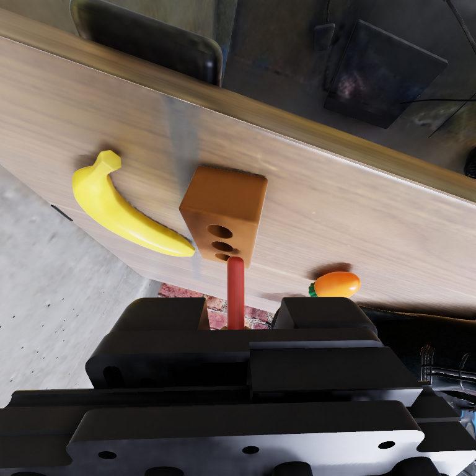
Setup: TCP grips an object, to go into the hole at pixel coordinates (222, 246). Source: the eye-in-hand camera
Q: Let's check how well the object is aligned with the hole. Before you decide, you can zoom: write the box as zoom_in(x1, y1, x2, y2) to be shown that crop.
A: zoom_in(190, 210, 300, 320)
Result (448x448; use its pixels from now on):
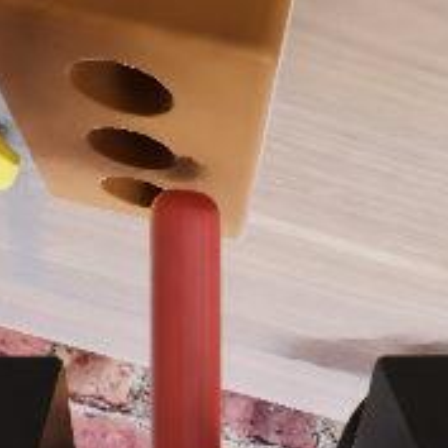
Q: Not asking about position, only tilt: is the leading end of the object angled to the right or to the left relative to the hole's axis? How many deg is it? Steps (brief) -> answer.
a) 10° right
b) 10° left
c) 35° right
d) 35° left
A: Leading end at (185, 191)
30 mm back along its center line: (174, 336)
If it were straight, that would be at (148, 330)
The difference has a component of 27.0 px to the right
At about 5.02 px/mm, that's 27.0 / 5.02 = 5.4 mm
Its back end leans asin(5.4 / 30) = 10° that way, so its leading end points to the left
Answer: b
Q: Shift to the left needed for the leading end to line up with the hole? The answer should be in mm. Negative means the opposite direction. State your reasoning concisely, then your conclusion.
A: Leading end at (185, 191), hole at (130, 149)
Gap along the axis ≈ 5.2 mm
Pushed straight in, it lands at (190, 169)
Its miss has a component of 63.0 px to the right
Scale that way ≈ 4.65 px/mm
Offset = 63.0 / 4.65 = 13.5 mm
Answer: 13.5
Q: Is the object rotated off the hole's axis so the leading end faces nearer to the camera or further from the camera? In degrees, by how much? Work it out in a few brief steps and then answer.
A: If it were straight, the object would be seen about 70° from end-on
It's seen about 75° from end-on
Its back end leans 75 - 70 = 5° further from the camera, so its leading end points nearer to the camera
Answer: nearer, 5°
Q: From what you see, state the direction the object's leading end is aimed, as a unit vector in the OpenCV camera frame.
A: [0.07, -0.94, 0.35]
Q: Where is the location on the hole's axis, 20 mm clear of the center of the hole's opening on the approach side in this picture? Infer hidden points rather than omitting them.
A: (104, 237)
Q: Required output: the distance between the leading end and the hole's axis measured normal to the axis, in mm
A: 13.7 mm
